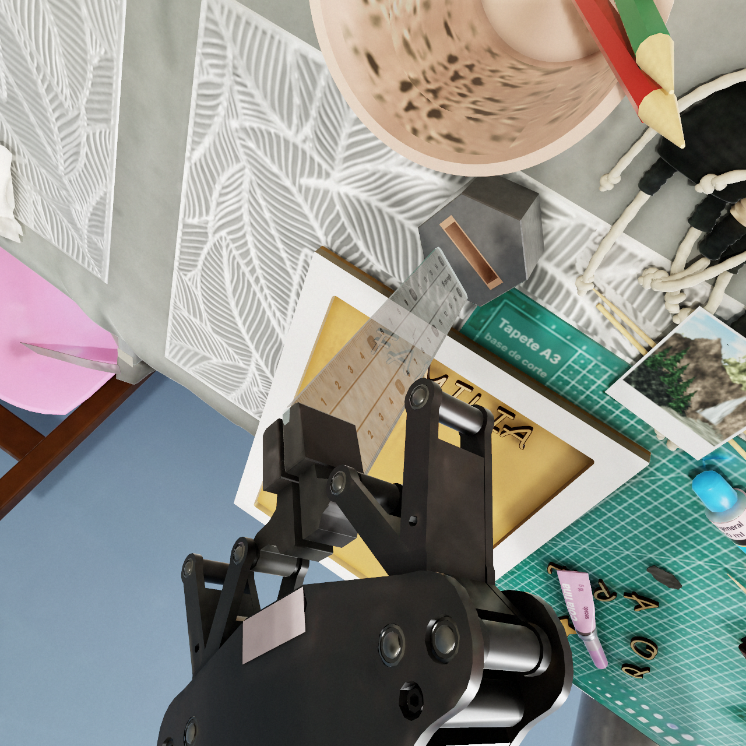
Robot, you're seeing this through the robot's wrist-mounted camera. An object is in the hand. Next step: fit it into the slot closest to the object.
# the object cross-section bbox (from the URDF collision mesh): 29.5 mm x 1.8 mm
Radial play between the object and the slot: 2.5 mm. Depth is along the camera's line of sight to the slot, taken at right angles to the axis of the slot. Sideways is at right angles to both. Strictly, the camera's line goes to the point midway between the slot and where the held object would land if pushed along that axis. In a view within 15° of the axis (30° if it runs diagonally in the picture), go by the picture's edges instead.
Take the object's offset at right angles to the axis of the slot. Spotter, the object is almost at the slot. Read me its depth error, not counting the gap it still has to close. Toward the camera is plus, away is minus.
-12 mm
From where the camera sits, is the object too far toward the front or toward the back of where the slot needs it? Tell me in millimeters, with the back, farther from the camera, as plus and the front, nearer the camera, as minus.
+12 mm
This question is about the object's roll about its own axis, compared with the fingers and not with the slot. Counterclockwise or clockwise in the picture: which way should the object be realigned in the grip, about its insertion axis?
counterclockwise
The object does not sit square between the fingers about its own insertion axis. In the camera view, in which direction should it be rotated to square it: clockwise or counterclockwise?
Counterclockwise
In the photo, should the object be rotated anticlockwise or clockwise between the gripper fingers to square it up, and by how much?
It should be rotated 12.2° anticlockwise between the fingers.
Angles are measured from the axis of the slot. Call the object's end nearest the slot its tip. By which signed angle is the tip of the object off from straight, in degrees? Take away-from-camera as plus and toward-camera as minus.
+13.3°
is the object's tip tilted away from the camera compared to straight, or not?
yes
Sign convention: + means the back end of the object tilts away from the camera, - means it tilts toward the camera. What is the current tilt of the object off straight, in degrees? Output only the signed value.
-13.3
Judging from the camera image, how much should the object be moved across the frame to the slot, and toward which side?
2 mm toward the right
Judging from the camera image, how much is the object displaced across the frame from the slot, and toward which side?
2 mm toward the left
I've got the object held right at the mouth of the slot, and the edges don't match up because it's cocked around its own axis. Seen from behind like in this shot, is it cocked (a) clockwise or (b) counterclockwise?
a
